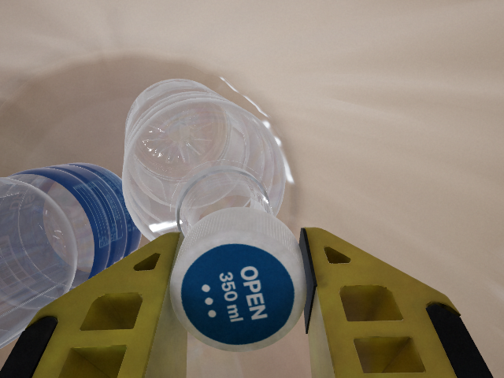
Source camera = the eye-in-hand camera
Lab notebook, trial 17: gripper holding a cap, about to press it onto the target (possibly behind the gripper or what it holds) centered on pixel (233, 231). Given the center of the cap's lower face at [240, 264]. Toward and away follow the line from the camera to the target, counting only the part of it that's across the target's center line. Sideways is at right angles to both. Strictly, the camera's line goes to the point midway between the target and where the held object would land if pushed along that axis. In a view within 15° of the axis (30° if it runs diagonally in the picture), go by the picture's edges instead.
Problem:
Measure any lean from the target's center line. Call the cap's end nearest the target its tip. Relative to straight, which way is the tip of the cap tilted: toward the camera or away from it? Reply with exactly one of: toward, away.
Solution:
away
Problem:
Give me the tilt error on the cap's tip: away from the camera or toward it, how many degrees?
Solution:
Away from the camera, 7.8°
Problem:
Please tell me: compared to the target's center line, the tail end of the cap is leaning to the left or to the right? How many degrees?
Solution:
left, 13.4°
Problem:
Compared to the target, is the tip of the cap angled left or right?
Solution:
Right.
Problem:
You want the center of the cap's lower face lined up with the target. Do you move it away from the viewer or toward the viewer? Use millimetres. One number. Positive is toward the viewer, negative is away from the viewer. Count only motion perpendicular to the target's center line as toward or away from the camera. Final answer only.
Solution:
-1.3
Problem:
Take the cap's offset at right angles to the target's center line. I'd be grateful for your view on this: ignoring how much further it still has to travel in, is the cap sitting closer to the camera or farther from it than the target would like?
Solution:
closer
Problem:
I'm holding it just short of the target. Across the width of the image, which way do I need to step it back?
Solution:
To the right.
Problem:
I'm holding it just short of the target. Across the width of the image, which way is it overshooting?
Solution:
To the left.
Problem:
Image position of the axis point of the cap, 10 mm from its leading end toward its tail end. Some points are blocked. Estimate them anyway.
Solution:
[238, 285]
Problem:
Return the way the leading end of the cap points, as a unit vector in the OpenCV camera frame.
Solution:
[0.01, -0.29, 0.96]
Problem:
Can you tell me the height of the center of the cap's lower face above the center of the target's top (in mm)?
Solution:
20.2 mm
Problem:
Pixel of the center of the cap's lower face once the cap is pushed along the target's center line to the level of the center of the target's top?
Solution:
[224, 232]
